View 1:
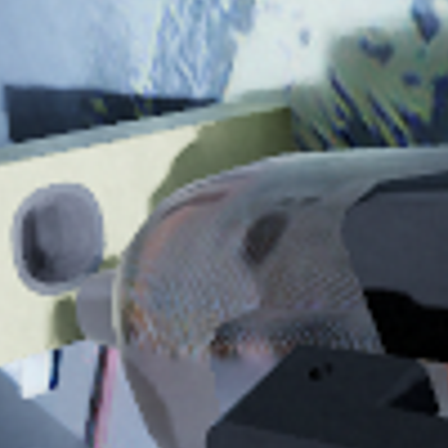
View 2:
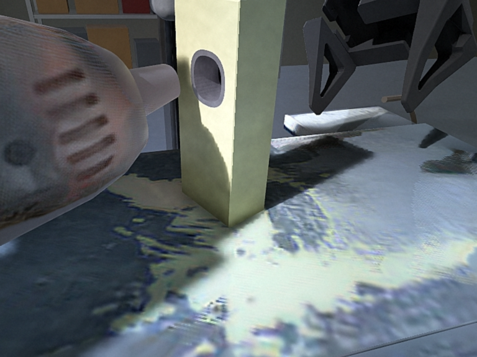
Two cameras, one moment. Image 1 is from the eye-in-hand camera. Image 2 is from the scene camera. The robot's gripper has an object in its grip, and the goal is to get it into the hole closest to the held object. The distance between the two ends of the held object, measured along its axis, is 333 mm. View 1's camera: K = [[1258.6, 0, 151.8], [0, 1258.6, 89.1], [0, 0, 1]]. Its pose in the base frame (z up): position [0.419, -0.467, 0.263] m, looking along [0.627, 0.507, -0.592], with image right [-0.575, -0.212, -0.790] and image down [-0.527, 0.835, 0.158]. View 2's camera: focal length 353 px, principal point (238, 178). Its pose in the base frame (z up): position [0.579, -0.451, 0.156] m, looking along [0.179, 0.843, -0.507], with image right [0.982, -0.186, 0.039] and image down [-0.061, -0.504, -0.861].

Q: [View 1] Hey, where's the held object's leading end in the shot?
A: (103, 306)

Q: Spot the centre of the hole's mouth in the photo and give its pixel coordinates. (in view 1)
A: (59, 238)

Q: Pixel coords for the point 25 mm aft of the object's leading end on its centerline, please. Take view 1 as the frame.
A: (179, 311)

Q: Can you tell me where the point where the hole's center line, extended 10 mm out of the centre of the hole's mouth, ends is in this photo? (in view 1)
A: (83, 243)

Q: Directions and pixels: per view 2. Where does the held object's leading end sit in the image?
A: (169, 80)

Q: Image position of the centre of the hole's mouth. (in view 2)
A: (207, 79)

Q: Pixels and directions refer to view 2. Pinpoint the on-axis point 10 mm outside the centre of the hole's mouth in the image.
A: (189, 82)

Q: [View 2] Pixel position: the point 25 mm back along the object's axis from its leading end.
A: (124, 97)

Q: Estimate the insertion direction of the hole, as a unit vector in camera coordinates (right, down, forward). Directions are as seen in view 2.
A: [0.74, -0.32, 0.59]

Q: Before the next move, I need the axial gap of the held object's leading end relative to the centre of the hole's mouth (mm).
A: 11.0

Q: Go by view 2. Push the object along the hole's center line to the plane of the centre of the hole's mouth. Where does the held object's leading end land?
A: (188, 77)

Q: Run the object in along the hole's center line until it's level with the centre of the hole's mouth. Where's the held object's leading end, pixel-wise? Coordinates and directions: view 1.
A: (76, 299)

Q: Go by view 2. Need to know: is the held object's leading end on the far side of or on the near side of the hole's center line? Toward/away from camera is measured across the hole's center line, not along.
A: Far side

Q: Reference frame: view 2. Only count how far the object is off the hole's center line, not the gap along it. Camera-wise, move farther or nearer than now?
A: Nearer

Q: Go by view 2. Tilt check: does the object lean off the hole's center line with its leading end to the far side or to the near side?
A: Far side

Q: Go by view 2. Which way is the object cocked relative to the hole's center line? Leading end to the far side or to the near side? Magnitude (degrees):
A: 2 degrees to the far side

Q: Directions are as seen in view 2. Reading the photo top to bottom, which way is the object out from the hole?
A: Toward the top

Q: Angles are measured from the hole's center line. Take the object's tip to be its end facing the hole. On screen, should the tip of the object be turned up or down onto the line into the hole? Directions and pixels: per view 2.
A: down

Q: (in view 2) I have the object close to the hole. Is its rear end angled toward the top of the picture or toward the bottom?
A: Bottom

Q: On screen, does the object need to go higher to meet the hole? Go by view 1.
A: Yes

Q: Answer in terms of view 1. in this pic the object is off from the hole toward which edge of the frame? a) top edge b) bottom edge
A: b
